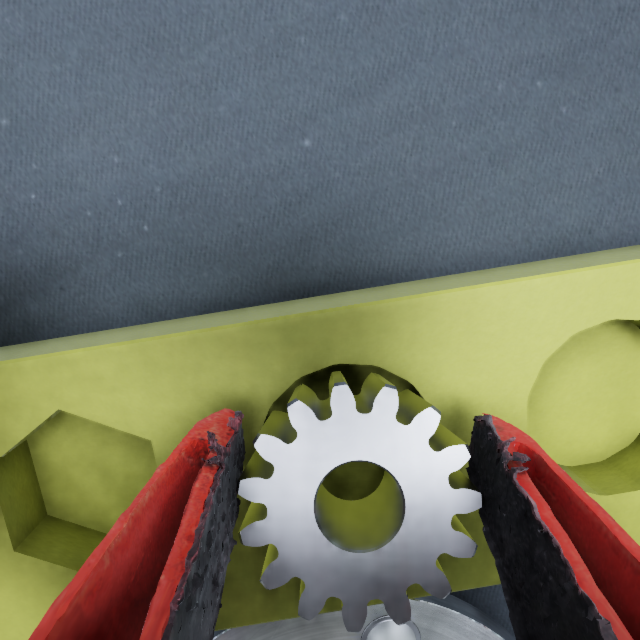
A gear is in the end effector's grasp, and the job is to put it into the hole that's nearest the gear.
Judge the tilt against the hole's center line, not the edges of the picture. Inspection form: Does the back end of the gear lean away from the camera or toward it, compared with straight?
The back end leans 11.4° toward the camera.
